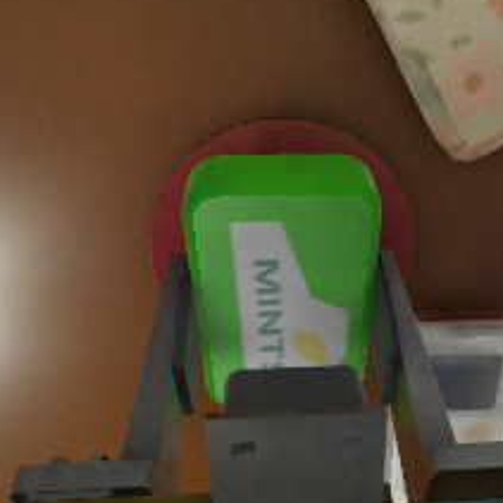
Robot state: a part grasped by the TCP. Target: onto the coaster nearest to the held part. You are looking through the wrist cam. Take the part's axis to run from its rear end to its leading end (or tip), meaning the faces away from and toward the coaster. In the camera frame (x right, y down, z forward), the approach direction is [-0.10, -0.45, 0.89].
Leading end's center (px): x=282, y=274
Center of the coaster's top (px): x=284, y=254
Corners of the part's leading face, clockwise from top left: x=186, y=153, x=372, y=151, x=353, y=363, x=213, y=369
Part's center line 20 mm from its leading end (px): x=285, y=314
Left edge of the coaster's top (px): x=150, y=265
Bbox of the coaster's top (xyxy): [148, 118, 414, 366]
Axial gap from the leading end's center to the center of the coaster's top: 17.8 mm
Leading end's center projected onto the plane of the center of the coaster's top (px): x=281, y=254
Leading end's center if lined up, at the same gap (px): x=286, y=275
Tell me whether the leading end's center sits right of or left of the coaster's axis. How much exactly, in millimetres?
Left, 1.3 mm
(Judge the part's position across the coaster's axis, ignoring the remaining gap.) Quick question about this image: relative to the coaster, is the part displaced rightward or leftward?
It's displaced leftward.
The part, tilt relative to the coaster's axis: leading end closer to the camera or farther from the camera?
Closer
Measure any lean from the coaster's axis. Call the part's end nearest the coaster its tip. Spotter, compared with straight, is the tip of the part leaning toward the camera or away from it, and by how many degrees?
Toward the camera, 13°
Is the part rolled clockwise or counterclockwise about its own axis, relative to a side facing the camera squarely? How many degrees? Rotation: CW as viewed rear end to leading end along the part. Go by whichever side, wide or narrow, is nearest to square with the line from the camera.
Clockwise, 2 degrees
